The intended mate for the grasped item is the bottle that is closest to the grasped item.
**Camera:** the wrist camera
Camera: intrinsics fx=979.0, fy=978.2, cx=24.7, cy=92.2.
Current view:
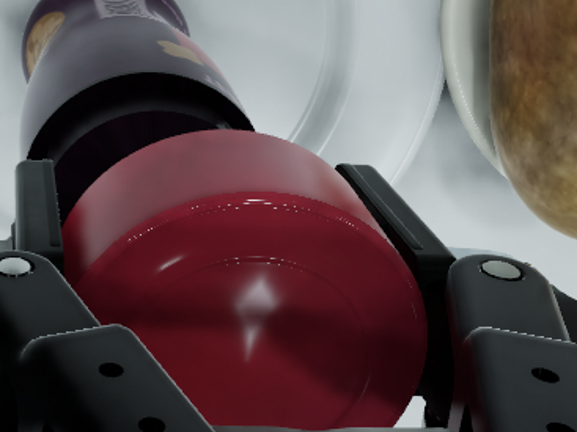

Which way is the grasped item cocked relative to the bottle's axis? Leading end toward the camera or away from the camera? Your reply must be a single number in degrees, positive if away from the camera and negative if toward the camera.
-1
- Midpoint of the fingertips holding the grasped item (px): (187, 207)
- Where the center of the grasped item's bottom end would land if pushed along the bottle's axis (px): (178, 183)

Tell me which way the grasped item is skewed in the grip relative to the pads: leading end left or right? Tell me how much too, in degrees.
0°
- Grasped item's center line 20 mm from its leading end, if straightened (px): (240, 353)
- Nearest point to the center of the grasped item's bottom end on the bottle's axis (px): (180, 313)
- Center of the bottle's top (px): (152, 214)
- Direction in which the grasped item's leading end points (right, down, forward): [0.00, -0.36, 0.93]
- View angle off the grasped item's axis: 33°
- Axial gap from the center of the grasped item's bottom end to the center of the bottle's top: 33.9 mm

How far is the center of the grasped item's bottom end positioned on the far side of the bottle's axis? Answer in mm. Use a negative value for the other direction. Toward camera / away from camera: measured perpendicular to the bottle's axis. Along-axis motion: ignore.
-4.6

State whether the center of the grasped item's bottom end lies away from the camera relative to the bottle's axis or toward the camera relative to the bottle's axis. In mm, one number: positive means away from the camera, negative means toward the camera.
-4.6
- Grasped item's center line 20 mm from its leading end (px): (239, 356)
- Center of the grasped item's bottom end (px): (212, 276)
